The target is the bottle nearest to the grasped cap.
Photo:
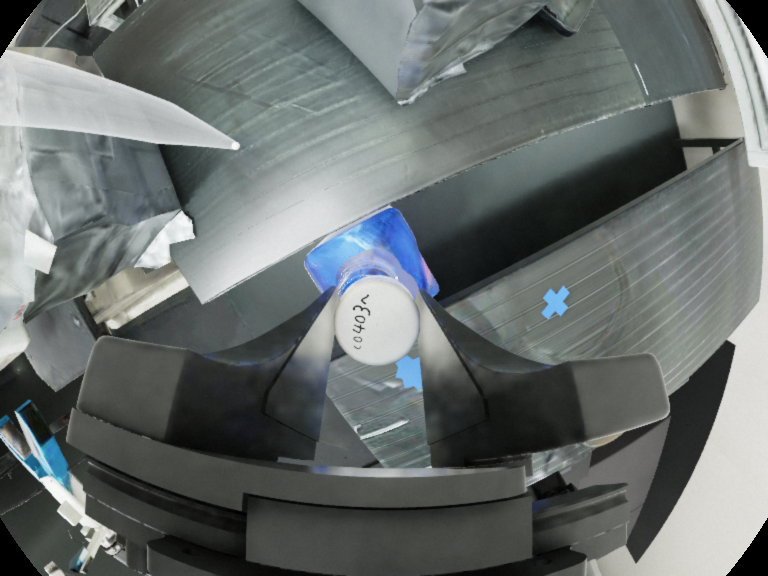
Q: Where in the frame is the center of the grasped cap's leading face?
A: (377, 314)
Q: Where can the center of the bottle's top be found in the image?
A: (366, 304)
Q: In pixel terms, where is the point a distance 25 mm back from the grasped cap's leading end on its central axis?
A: (377, 324)
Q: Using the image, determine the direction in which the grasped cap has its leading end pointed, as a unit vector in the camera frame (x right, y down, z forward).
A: [-0.02, -0.09, 1.00]
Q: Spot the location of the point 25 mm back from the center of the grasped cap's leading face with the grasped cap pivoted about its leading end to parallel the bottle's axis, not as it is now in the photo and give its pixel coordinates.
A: (377, 336)
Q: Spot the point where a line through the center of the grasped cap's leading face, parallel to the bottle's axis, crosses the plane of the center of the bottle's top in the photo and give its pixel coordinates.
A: (377, 310)
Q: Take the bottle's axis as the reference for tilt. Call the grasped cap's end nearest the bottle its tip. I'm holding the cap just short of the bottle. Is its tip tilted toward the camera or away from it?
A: Away from the camera.
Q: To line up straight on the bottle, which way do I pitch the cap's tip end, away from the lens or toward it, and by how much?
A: Toward the lens, 13°
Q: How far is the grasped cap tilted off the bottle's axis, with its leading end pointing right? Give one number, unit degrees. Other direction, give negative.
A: 1
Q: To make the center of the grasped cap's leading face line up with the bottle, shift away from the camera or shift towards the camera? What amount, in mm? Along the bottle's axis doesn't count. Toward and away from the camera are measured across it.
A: Towards, 3.4 mm
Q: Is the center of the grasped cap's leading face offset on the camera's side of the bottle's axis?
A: No
